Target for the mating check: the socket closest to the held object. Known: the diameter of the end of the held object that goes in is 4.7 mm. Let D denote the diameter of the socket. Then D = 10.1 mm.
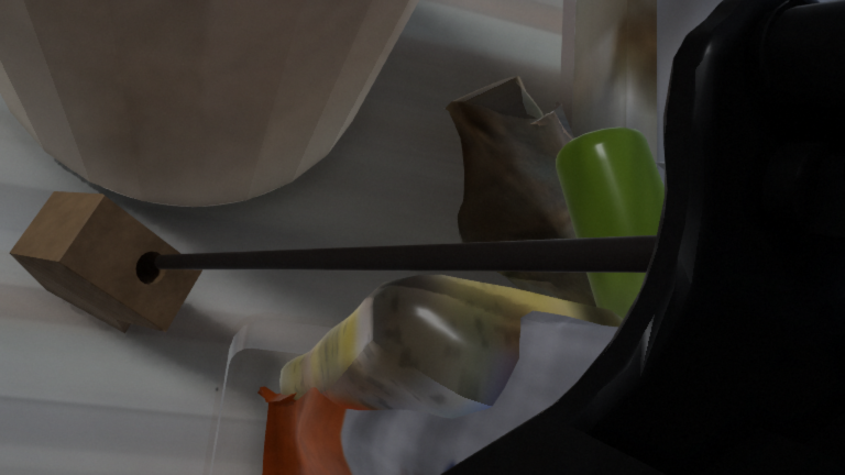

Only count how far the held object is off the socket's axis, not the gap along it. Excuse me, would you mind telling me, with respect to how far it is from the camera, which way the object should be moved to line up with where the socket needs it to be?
Farther from the camera
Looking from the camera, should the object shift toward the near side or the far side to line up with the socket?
Far side
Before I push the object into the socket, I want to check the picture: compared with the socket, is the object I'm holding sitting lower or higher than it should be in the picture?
higher
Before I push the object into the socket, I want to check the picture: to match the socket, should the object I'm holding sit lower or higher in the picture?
lower
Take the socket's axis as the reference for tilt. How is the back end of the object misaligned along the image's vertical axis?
Tilted up
